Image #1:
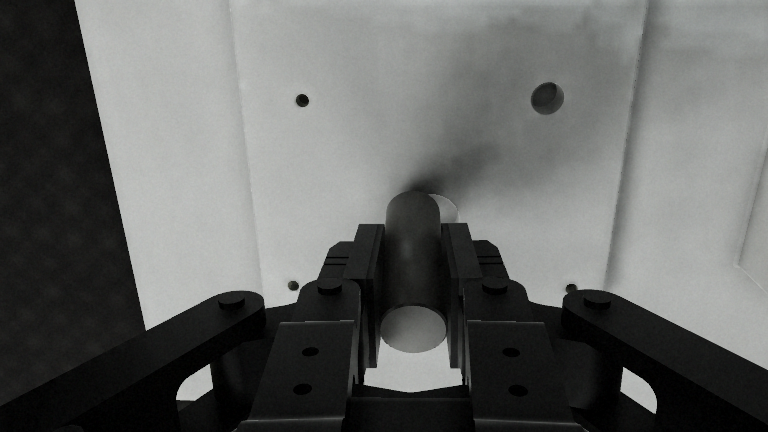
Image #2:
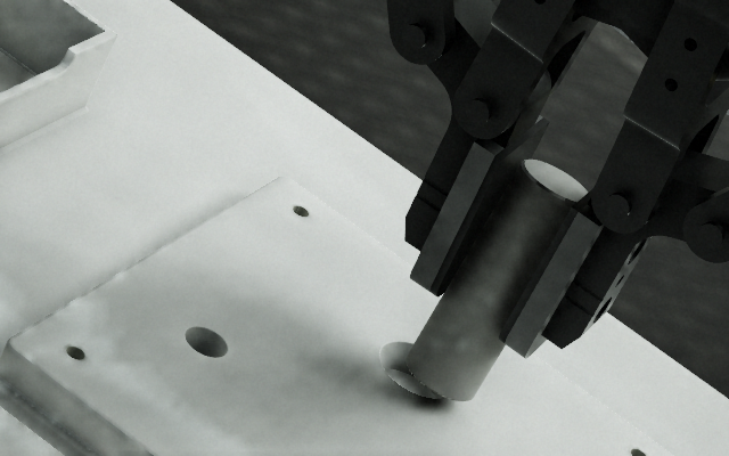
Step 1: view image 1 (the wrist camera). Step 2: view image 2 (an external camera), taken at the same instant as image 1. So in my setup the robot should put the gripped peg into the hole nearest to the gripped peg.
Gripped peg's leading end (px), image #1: (412, 212)
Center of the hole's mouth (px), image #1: (431, 220)
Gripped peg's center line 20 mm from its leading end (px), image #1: (412, 253)
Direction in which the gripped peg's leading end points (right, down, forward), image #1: [0.04, -0.55, 0.83]
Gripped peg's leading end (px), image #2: (438, 378)
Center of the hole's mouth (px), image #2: (418, 369)
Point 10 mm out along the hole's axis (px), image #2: (438, 333)
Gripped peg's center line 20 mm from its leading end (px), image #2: (486, 299)
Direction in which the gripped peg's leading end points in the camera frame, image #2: [-0.47, 0.81, 0.34]
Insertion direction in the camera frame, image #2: [-0.41, 0.76, 0.50]
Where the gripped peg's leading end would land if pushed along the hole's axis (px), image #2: (431, 392)
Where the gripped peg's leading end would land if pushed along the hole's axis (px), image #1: (413, 208)
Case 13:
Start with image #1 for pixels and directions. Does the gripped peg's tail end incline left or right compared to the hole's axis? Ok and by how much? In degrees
1 degree right
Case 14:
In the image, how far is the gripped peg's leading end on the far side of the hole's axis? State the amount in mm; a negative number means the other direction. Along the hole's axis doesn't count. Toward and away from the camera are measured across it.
-4
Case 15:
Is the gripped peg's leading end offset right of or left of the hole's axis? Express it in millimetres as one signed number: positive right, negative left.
-6
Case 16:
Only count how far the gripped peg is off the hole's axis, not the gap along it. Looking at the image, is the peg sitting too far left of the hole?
Yes
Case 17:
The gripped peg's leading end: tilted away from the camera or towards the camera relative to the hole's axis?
Towards
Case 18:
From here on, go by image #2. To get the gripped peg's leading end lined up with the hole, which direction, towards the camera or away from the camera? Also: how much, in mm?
5 mm away
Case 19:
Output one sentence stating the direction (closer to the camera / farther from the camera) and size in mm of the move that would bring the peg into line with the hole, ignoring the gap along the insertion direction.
Move it 5 mm farther from the camera.
